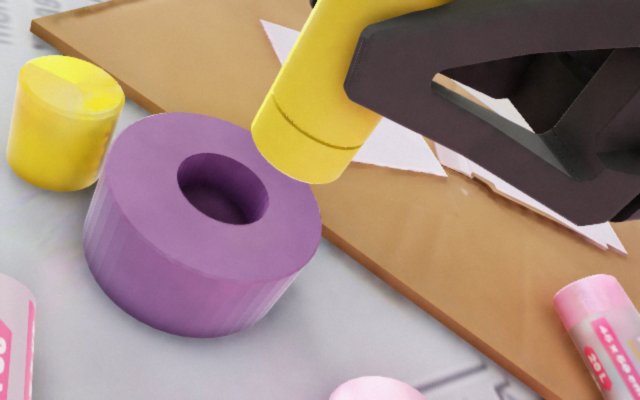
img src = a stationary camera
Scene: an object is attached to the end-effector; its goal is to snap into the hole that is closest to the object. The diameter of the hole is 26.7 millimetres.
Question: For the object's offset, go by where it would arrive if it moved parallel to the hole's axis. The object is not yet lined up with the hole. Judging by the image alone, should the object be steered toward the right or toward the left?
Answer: Toward the left
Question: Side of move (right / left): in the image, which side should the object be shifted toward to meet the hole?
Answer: Left
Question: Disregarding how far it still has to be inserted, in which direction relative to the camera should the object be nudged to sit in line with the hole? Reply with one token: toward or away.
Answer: away
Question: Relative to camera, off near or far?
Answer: Near
